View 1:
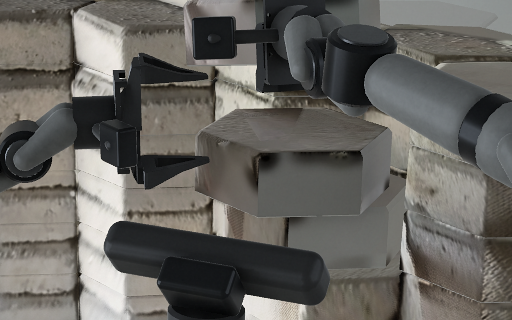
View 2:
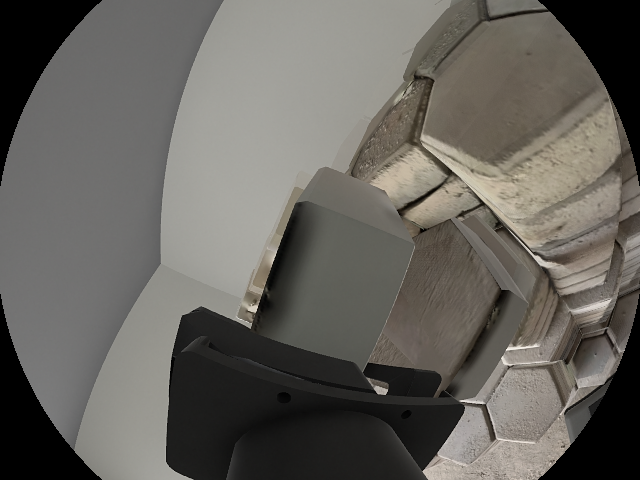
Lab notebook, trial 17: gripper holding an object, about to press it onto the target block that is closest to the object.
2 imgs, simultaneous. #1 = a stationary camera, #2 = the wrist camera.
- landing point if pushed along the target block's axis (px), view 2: [404, 313]

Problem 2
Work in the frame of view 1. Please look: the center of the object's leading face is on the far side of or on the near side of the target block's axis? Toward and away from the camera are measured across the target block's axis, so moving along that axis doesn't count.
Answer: far side
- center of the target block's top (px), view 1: [295, 128]

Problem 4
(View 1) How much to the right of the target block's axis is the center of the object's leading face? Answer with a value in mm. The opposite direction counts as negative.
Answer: -13.8
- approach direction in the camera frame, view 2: [0.89, 0.38, 0.26]
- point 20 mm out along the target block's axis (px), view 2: [400, 302]
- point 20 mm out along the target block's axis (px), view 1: [295, 111]
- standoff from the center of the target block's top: 77.3 mm
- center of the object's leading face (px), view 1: [285, 60]
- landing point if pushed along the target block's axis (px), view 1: [283, 127]
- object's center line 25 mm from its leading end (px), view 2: [325, 288]
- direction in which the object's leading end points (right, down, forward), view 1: [0.05, 0.99, 0.10]
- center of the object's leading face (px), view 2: [349, 296]

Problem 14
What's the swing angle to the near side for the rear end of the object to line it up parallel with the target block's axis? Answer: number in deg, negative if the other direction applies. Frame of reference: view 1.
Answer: 11

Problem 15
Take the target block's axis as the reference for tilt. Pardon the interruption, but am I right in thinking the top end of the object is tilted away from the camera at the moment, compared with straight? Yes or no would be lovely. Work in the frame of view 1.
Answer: Yes
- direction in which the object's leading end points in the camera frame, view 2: [0.93, 0.35, 0.07]
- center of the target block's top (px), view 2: [412, 306]

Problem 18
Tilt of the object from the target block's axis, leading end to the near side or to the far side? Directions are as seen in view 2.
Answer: near side

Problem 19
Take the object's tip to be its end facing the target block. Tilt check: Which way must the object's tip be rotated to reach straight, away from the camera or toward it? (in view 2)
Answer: The tip must be rotated 12° away from the camera.
